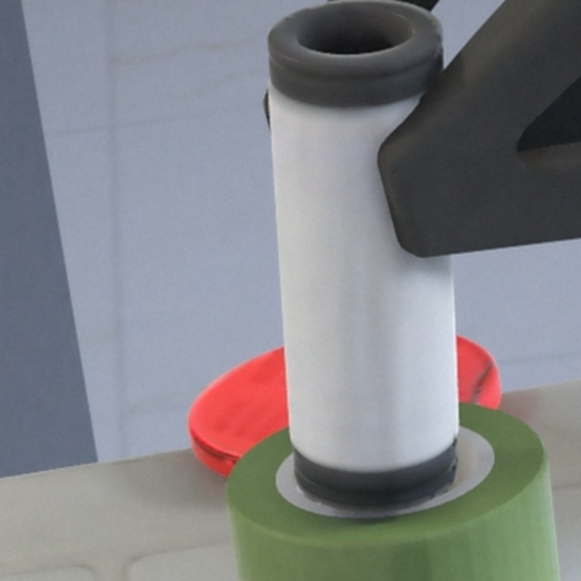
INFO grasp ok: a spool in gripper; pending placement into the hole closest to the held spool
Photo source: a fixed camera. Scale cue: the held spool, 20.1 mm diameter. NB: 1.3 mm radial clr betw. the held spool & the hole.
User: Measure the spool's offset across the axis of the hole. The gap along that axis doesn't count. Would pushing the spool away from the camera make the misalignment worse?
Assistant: No
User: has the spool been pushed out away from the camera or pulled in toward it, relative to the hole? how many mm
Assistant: pulled in toward the camera, 5.5 mm
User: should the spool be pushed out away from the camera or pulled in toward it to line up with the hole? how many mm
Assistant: pushed out away from the camera, 5.5 mm
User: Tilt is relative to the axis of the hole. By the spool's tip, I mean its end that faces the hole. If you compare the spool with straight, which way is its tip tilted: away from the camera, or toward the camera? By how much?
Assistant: Away from the camera, 4 degrees
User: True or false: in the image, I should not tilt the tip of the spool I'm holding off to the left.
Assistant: True
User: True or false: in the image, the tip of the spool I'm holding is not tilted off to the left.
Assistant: False
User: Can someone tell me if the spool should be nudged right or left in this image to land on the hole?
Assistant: It should be nudged right.
